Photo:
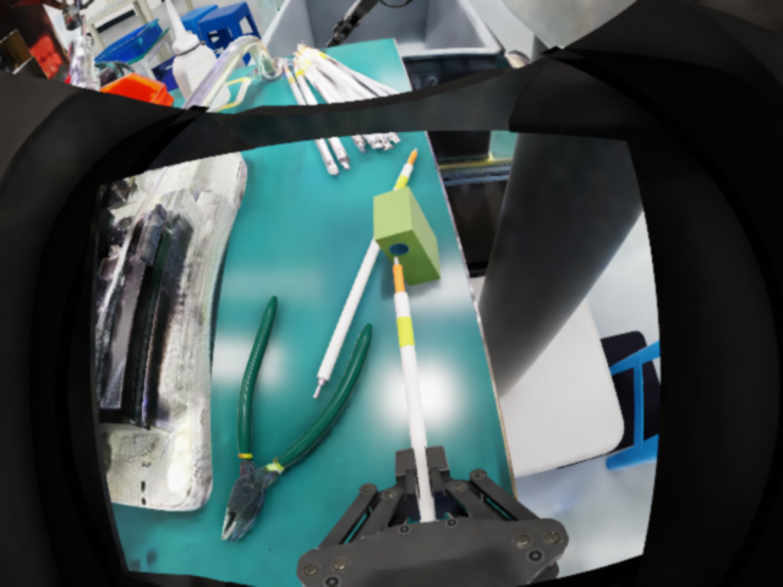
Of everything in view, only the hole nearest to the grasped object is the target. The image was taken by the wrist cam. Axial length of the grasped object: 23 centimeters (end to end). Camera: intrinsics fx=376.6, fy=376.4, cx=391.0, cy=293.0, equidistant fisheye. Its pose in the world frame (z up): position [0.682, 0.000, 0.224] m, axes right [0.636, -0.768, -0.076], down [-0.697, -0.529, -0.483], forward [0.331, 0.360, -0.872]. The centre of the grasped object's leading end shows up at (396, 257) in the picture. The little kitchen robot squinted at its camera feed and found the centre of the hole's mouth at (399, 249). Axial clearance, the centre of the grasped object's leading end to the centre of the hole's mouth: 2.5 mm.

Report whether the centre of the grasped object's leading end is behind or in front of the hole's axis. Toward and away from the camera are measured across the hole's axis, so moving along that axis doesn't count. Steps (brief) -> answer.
Leading end at (396, 257), hole at (399, 249)
Gap along the axis ≈ 2.5 mm
Pushed straight in, it lands at (395, 254)
Its miss has a component of 5.0 px away from the viewer
Scale that way ≈ 0.97 px/mm
Offset = 5.0 / 0.97 = 5.2 mm
=> behind
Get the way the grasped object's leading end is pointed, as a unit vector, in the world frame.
[0.70, 0.71, 0.01]
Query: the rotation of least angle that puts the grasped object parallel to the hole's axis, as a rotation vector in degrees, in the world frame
[0, 0, -4]
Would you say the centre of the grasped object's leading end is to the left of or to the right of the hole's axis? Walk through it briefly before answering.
Leading end at (396, 257), hole at (399, 249)
Gap along the axis ≈ 2.5 mm
Pushed straight in, it lands at (395, 254)
Its miss has a component of 3.5 px to the left
Scale that way ≈ 1.69 px/mm
Offset = 3.5 / 1.69 = 2.1 mm
=> left
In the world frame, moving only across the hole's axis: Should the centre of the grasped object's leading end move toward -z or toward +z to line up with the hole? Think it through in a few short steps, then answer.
Move to the right ≈ 2.1 mm, along [0.66, -0.75, -0.03]
Move away from the viewer ≈ -5.1 mm, along [-0.02, 0.03, -1.00]
z: 2.1 × -0.03 + -5.1 × -1.0 = 5.0 mm
=> +z
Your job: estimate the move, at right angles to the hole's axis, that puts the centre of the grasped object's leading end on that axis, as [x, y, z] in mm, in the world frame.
[1.5, -1.7, 5.1]
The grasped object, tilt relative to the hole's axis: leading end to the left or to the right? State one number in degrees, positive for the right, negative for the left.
-4
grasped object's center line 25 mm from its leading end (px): (400, 294)
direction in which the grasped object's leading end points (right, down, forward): [-0.10, -0.87, 0.48]
